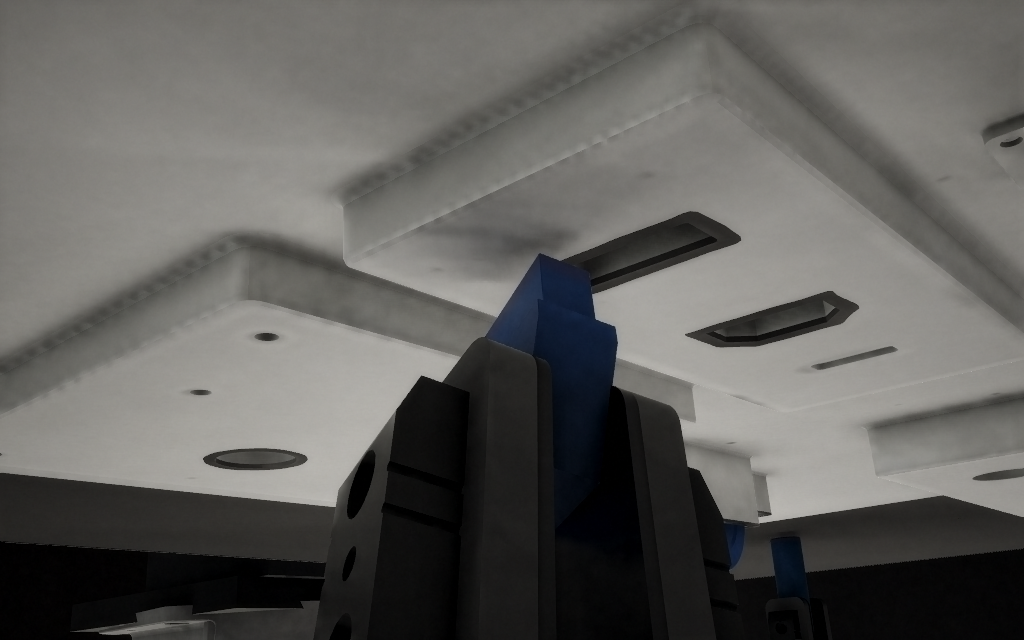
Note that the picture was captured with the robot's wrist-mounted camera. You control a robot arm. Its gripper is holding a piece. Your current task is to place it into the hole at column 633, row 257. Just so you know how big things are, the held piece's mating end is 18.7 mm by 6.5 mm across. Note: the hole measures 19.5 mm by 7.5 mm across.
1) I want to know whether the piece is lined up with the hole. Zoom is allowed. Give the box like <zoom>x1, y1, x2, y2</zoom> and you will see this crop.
<zoom>240, 20, 820, 600</zoom>
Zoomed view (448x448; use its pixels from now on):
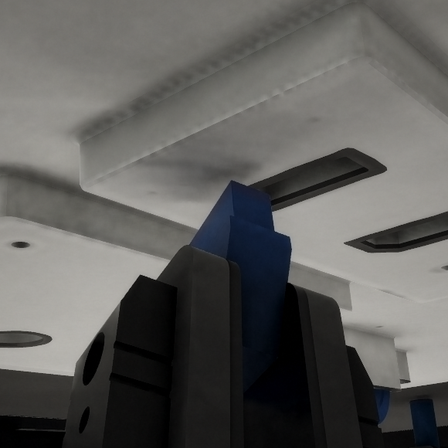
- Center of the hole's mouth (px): (304, 183)
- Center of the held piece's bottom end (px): (222, 229)
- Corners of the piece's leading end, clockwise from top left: (231, 179), (270, 193), (214, 273), (177, 261)
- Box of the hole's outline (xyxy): [240, 155, 371, 207]
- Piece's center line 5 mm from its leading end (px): (223, 251)
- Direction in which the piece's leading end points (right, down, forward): [-0.02, -0.68, 0.73]
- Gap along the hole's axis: 7 mm
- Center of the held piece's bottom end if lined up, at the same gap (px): (308, 222)
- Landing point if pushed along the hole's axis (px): (219, 189)
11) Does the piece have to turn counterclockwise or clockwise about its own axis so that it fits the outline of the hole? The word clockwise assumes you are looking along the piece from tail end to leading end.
Clockwise
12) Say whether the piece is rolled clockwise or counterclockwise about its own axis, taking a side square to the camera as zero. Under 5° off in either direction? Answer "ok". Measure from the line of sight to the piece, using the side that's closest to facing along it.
Clockwise
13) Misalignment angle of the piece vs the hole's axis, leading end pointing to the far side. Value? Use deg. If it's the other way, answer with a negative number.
27
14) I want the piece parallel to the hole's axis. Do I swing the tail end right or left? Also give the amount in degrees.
1° left
